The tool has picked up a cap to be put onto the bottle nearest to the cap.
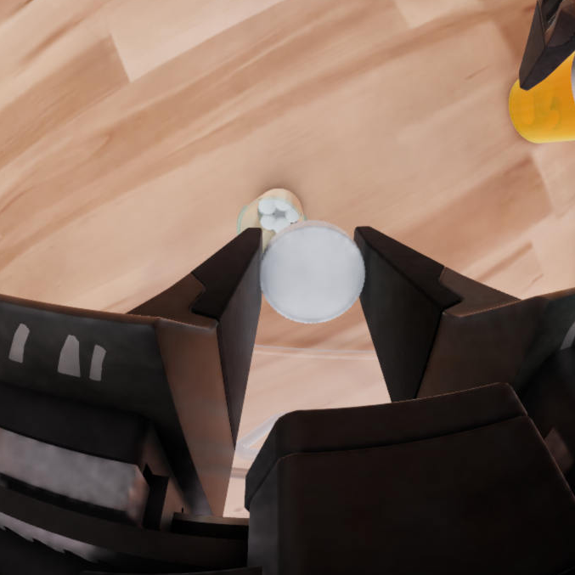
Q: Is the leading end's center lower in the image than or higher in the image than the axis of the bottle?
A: Lower

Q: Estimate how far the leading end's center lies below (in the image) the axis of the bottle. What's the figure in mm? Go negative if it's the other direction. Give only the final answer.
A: 5.4

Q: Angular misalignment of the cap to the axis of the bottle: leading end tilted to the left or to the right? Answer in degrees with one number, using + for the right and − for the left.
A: -1

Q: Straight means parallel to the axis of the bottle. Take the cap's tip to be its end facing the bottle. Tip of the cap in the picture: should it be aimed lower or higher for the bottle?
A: lower

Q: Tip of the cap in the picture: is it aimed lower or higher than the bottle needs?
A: higher

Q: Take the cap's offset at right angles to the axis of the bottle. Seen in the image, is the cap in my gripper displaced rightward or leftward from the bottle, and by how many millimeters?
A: Rightward, 12.0 mm

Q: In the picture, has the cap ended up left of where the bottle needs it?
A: No
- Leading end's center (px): (311, 268)
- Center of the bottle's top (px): (271, 231)
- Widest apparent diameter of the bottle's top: 69 px
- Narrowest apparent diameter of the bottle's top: 67 px
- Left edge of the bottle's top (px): (236, 230)
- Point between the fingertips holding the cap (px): (308, 246)
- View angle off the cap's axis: 20 degrees

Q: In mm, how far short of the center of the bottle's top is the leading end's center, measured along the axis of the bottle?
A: Unclear from nearly end-on: probably 23 to 37 mm. A side view would help.
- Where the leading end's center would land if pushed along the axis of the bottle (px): (307, 247)
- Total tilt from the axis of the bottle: 5 degrees
